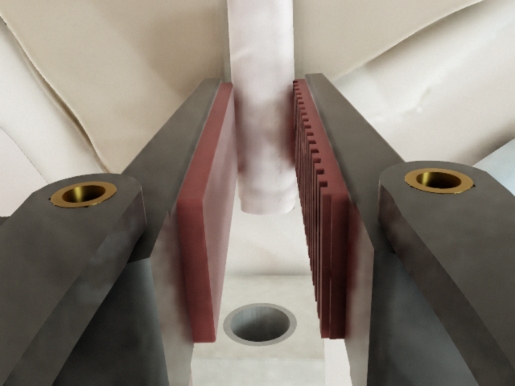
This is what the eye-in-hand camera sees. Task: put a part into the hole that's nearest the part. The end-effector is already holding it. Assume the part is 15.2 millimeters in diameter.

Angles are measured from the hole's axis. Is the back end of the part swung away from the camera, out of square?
Yes

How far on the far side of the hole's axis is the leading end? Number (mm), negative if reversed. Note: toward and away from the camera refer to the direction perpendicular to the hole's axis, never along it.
0

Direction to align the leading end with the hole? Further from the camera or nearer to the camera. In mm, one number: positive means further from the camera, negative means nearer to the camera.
0
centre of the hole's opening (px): (259, 323)
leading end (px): (268, 208)
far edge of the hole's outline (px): (259, 306)
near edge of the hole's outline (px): (260, 341)
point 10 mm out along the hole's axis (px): (258, 292)
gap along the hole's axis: 35 mm
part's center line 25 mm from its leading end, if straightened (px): (264, 111)
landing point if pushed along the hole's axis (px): (271, 323)
